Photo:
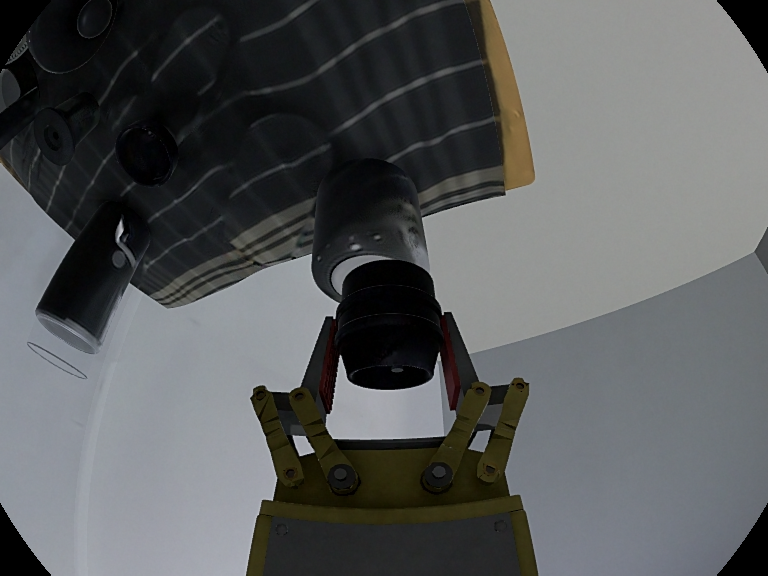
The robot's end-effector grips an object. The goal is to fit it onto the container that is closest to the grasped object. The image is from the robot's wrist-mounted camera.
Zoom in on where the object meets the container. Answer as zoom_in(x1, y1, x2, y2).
zoom_in(260, 200, 480, 420)
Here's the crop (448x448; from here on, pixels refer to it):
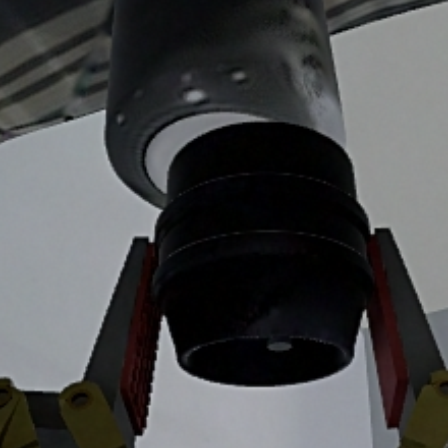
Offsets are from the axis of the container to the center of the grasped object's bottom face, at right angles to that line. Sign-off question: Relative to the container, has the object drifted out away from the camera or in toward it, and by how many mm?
Out away from the camera, 4.9 mm
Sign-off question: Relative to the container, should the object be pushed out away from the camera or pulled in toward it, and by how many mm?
In toward the camera, 4.9 mm
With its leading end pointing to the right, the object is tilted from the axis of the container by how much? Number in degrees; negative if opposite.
-1
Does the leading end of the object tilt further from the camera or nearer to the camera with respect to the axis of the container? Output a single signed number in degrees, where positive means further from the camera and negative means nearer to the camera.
-1
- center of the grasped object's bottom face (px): (260, 180)
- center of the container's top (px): (225, 167)
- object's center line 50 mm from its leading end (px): (264, 327)
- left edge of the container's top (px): (121, 166)
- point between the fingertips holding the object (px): (262, 255)
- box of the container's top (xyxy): [120, 94, 329, 222]
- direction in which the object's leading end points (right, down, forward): [-0.01, -0.82, 0.57]
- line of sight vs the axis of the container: 53 degrees
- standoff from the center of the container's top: 1.3 mm
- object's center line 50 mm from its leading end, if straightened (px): (262, 325)
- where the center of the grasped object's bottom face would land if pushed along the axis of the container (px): (260, 176)
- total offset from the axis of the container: 12.3 mm
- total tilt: 1 degree
